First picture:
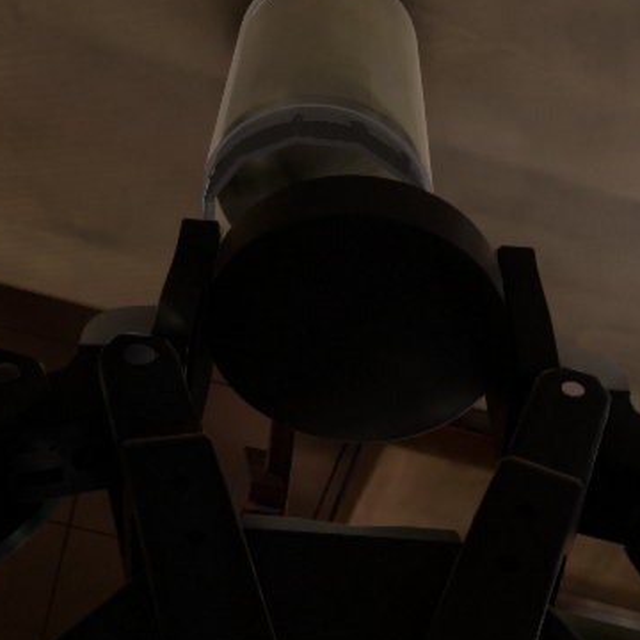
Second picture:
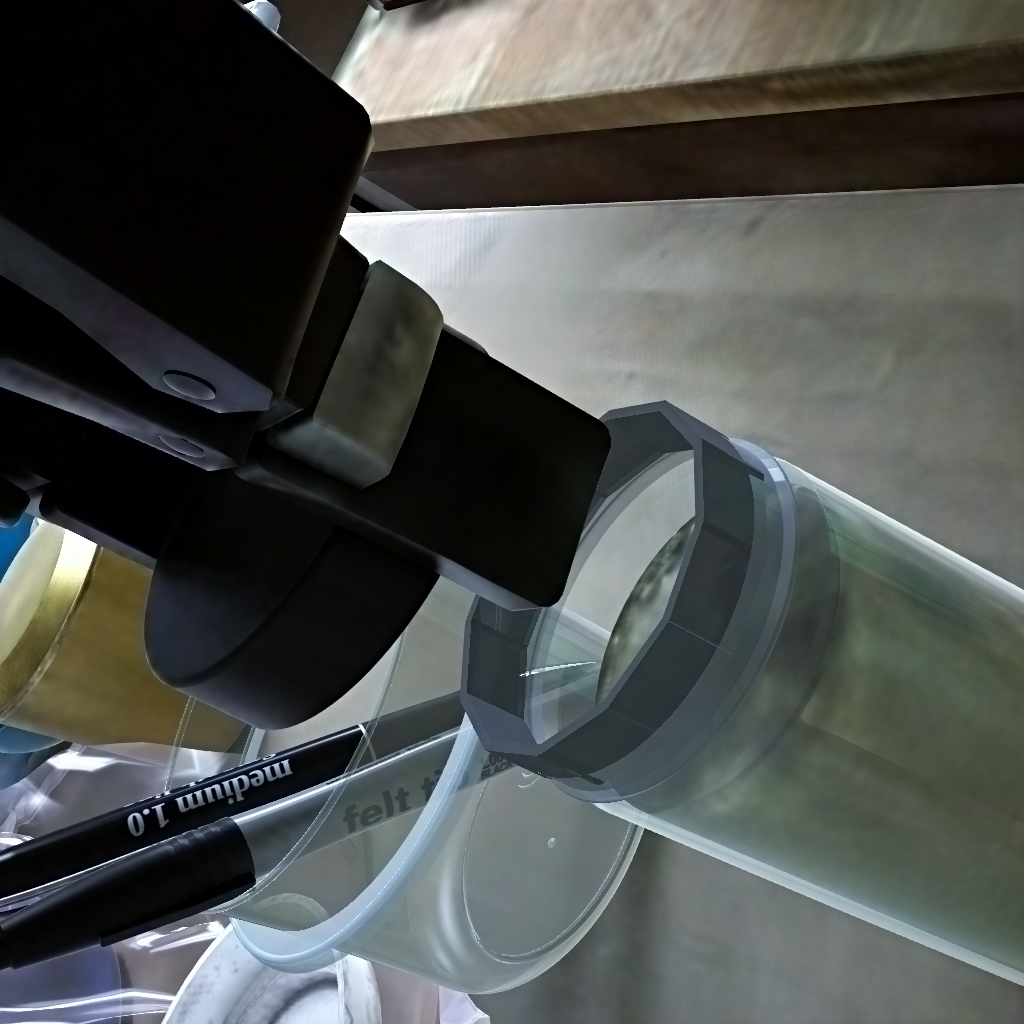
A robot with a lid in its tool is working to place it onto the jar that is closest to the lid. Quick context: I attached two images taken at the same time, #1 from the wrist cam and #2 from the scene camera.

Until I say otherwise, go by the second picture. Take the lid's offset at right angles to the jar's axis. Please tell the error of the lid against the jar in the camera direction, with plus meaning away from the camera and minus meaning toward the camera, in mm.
+7 mm
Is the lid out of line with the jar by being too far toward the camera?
No
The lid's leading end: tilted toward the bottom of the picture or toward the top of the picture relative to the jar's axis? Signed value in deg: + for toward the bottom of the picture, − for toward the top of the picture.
2
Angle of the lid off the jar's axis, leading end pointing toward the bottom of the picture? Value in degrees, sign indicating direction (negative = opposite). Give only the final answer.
2
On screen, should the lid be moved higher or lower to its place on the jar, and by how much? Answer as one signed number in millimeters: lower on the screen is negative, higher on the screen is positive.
+7 mm
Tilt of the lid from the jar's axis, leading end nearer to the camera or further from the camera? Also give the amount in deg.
1° nearer
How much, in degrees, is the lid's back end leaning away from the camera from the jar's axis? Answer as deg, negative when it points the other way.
1
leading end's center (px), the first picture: (357, 293)
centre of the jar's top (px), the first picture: (314, 239)
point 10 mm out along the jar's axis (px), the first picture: (311, 267)
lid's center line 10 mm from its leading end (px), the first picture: (355, 329)
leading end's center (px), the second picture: (361, 530)
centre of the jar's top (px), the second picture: (575, 574)
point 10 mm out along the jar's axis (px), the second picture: (508, 539)
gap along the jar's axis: 24 mm
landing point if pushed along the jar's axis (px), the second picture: (523, 612)
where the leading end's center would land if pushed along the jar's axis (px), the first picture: (360, 223)
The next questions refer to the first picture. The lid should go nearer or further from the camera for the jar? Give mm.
Further, 4 mm.
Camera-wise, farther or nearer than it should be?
Nearer
